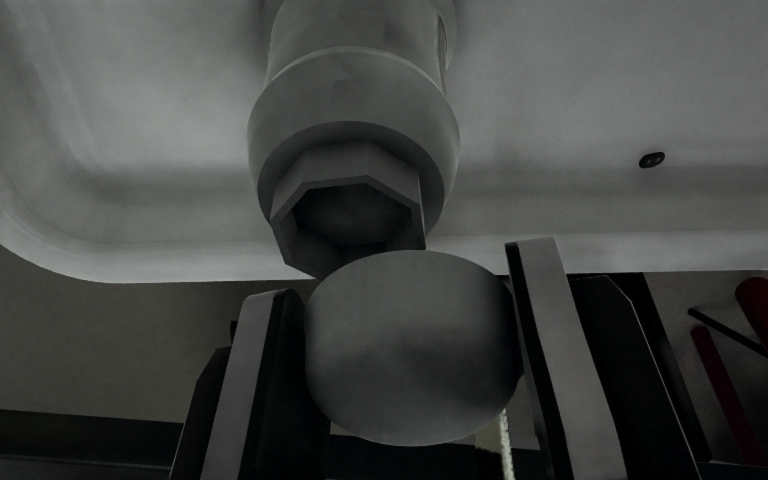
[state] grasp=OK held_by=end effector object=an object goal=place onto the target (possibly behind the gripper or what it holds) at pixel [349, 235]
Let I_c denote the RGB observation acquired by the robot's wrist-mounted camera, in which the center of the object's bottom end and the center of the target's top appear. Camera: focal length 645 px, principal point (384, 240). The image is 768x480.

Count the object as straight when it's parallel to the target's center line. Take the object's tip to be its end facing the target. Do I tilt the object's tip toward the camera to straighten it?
Yes.

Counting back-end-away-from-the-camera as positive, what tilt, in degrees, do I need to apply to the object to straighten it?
2 degrees

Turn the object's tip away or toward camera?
toward

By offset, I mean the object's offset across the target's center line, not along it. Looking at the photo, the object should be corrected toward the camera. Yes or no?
Yes

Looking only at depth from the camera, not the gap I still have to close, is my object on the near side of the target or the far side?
It's on the far side.

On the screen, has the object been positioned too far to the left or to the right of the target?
It has been positioned too far to the right.
